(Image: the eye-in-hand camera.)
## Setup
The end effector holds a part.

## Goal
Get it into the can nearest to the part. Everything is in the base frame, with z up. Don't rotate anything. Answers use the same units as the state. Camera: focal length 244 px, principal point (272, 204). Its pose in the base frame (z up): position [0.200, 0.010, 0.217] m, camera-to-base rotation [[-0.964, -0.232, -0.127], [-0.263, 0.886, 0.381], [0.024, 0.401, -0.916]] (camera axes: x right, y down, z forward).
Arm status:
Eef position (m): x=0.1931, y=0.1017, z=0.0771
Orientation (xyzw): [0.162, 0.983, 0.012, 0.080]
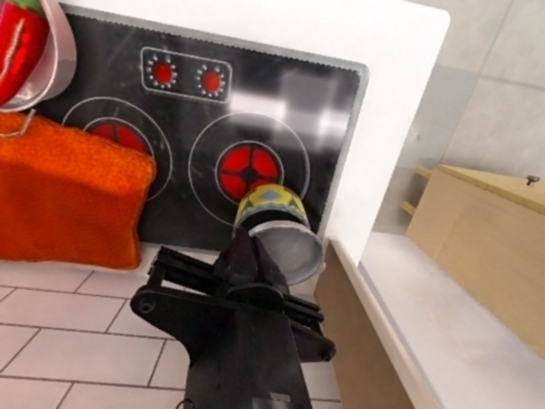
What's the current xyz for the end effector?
x=0.1931, y=0.1017, z=0.0771
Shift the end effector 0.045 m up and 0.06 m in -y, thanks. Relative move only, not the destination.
x=0.0000, y=-0.0600, z=0.0450
